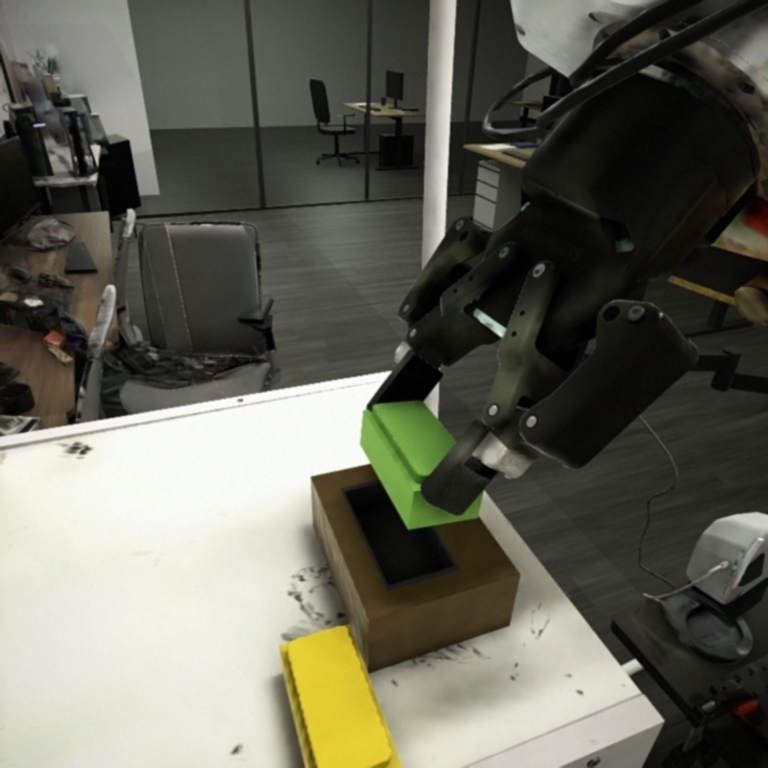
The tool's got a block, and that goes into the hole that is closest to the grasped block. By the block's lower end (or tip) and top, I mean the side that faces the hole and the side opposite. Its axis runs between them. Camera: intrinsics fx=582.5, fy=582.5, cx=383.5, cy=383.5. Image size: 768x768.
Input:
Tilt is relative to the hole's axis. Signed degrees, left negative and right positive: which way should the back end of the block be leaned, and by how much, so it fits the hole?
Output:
-4°
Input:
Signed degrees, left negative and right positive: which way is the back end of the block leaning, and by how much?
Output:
+4°
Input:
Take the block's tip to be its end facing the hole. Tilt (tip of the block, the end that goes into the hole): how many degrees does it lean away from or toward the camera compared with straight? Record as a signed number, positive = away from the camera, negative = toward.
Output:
-5°
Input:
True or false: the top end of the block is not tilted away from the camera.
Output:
False
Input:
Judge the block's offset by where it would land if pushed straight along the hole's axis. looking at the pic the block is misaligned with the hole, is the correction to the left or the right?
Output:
to the left
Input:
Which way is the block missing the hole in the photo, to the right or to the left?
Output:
It's missing it to the right.
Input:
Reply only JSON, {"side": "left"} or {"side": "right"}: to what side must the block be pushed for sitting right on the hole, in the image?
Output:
{"side": "left"}
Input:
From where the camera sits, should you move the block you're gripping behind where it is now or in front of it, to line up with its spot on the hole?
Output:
Behind
